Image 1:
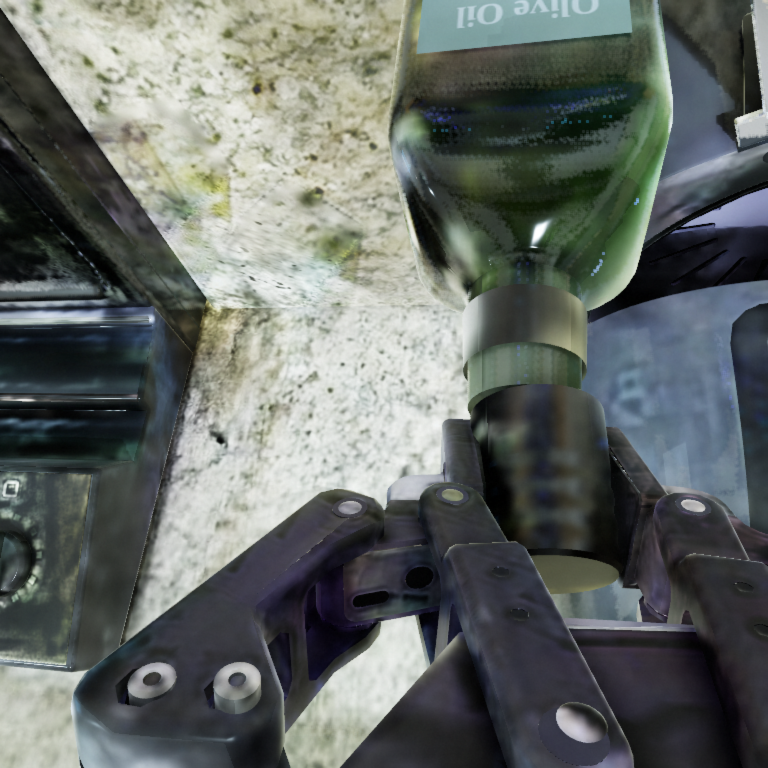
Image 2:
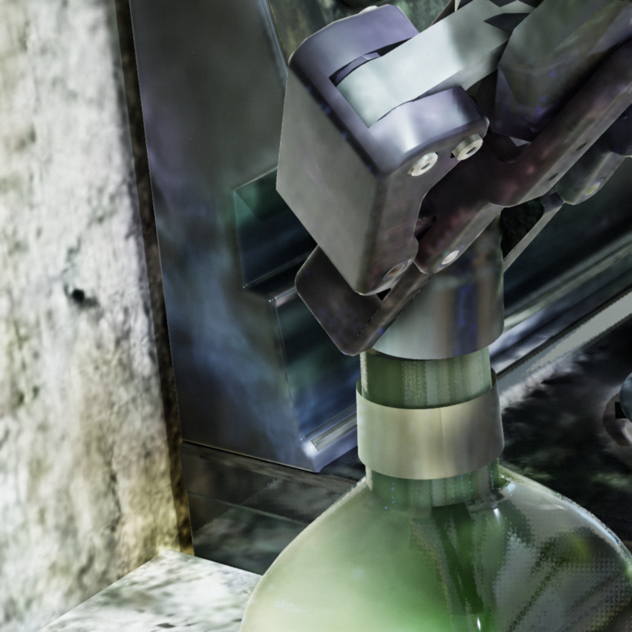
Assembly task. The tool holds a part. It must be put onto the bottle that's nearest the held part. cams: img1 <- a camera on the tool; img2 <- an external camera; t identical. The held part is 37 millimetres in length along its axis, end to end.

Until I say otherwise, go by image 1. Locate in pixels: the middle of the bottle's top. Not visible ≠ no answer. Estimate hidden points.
[523, 409]
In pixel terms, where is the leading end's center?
[535, 417]
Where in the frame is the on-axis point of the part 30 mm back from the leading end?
[543, 541]
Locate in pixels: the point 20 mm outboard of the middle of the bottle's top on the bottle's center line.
[523, 488]
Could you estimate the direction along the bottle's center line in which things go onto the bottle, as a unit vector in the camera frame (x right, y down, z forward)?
[0.09, -0.89, 0.44]
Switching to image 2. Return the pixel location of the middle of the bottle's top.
[423, 336]
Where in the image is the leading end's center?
[431, 326]
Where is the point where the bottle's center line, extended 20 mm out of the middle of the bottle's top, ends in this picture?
[416, 248]
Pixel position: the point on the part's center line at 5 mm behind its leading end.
[430, 305]
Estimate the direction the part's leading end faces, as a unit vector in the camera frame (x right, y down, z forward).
[0.06, 0.90, 0.43]
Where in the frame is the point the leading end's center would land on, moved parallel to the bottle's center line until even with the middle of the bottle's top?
[432, 344]
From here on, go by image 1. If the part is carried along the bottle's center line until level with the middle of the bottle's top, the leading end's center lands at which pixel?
[535, 402]
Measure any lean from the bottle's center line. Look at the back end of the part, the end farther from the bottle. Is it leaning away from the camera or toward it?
Toward it
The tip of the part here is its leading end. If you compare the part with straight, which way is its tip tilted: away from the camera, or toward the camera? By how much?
Away from the camera, 4 degrees
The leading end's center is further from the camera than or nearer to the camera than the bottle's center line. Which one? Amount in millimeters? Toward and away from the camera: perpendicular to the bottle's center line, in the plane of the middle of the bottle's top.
nearer, 4.2 mm
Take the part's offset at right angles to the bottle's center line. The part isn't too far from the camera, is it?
No, it isn't.
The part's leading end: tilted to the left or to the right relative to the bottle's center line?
left
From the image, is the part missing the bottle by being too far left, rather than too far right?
No
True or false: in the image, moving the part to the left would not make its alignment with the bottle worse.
True
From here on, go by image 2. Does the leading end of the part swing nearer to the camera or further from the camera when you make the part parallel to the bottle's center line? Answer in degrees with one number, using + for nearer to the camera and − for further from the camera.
5
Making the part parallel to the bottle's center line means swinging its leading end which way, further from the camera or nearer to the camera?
nearer
